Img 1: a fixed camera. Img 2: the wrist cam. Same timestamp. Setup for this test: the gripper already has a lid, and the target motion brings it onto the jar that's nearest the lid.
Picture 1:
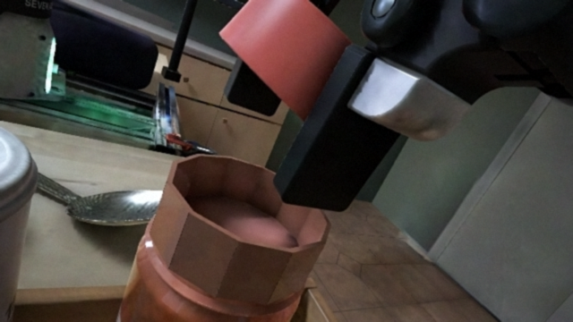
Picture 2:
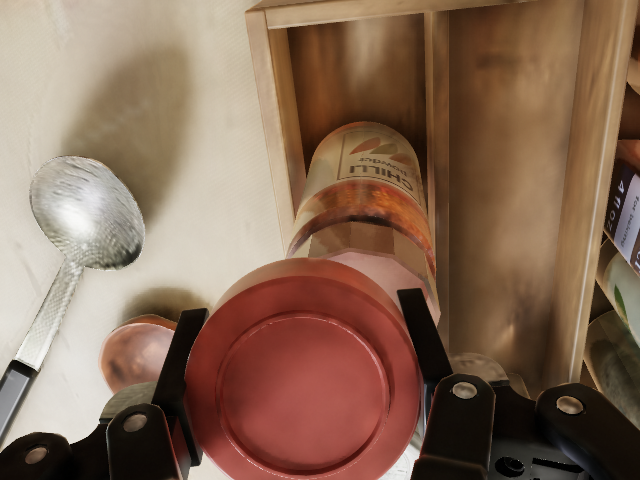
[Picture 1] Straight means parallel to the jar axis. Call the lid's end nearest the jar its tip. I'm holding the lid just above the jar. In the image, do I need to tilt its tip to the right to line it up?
Yes

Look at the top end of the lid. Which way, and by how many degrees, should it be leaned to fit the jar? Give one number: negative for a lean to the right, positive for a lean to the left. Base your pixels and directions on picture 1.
+21°

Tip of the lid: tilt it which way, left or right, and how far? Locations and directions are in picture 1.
21° to the right

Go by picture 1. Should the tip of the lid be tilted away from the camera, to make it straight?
Yes

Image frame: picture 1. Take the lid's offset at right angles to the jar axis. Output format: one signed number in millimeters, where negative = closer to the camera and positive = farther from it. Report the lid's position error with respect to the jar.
13.6

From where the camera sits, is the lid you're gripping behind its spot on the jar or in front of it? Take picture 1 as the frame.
Behind

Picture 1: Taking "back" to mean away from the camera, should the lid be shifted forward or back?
forward
